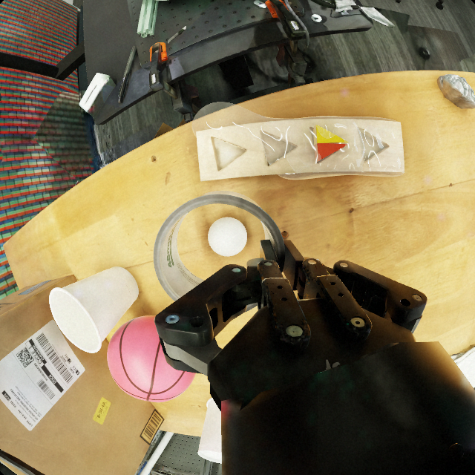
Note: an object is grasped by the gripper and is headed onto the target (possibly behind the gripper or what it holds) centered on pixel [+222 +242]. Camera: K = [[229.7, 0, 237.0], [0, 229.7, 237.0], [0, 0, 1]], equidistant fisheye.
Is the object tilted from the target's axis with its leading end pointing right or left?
Left

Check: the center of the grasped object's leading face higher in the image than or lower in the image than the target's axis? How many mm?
Higher, 4.5 mm

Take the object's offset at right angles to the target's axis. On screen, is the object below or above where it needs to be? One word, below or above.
above

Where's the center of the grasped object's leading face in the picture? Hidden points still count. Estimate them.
(220, 241)

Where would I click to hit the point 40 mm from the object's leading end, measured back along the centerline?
(217, 256)

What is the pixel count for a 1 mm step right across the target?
1.0

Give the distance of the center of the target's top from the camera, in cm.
21.5 cm

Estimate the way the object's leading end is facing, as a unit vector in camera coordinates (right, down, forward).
[-0.02, -0.24, 0.97]

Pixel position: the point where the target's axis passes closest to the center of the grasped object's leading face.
(218, 246)

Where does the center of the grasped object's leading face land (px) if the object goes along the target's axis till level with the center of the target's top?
(223, 237)
